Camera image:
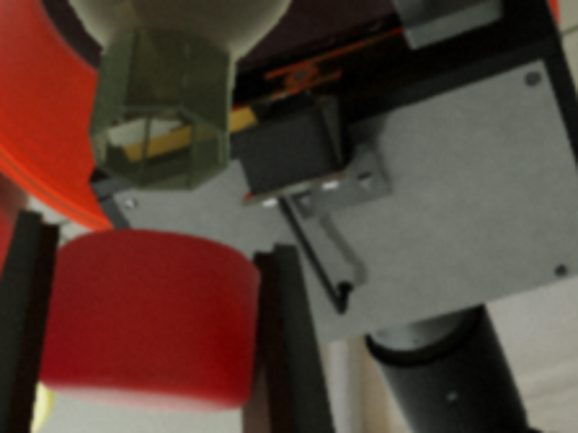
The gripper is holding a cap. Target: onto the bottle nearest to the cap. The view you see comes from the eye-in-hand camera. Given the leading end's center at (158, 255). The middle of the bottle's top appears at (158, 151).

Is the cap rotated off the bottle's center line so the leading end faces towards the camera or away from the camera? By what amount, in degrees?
18° towards
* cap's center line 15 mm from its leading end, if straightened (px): (150, 341)
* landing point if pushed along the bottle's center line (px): (169, 125)
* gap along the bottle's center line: 26.7 mm
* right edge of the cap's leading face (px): (257, 265)
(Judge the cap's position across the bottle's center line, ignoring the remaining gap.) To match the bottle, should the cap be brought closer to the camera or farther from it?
Farther
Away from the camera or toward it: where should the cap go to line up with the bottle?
Away from it
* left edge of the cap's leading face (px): (59, 244)
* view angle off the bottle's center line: 51°
